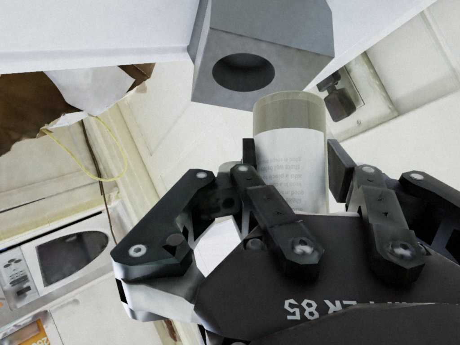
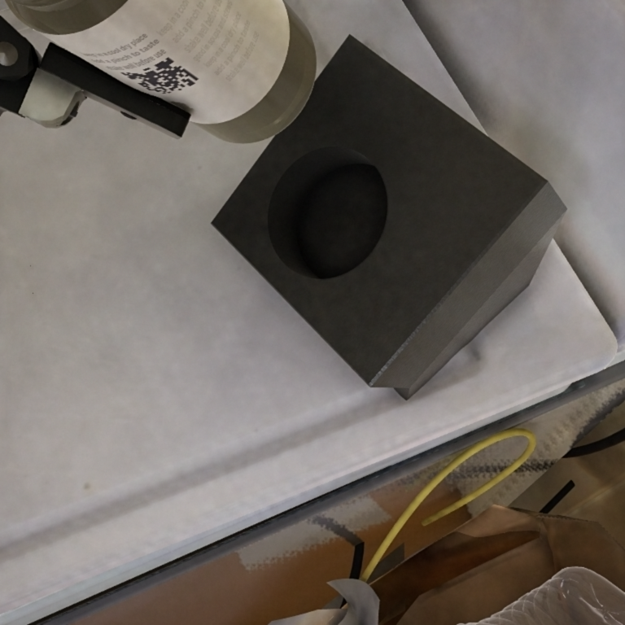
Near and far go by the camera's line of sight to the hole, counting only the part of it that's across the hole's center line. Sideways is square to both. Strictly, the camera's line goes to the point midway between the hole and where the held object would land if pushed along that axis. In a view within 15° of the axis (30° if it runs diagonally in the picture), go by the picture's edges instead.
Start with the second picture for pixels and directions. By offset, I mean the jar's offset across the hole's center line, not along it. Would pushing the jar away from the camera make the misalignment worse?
Yes

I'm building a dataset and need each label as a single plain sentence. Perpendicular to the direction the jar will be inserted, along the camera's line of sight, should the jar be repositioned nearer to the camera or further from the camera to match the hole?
It should be repositioned nearer to the camera.

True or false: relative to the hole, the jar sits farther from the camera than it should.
True

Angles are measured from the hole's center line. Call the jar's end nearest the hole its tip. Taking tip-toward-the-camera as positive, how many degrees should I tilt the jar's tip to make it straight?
5 degrees

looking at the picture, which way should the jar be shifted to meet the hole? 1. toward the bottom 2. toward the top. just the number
1

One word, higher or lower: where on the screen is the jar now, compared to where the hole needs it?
higher
